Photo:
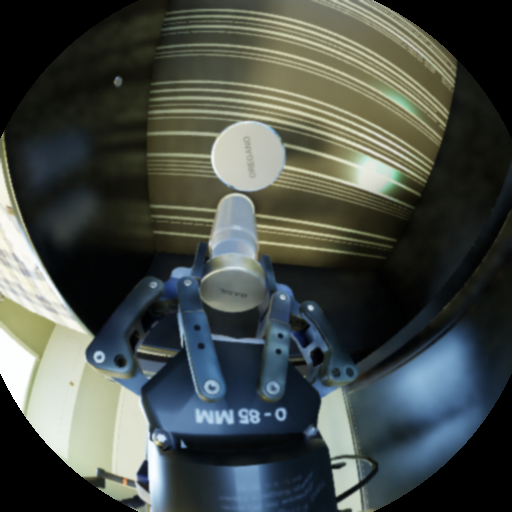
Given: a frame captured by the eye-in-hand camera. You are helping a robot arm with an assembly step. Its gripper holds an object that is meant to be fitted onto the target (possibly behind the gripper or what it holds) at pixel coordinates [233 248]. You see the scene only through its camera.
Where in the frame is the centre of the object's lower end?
[232, 278]
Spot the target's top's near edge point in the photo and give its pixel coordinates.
[234, 227]
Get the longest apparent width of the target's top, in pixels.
50
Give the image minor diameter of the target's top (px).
39
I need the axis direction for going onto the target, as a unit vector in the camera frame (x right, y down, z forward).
[-0.06, -0.64, 0.77]
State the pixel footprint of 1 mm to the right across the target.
1.2
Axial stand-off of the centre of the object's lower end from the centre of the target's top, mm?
37.1 mm
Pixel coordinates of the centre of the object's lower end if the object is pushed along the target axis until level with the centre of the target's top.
[234, 245]
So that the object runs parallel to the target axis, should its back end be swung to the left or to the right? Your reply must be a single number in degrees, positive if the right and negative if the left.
-1
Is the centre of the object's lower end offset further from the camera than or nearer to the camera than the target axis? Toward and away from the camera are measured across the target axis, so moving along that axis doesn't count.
nearer
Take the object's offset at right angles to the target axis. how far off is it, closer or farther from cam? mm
closer, 3.1 mm
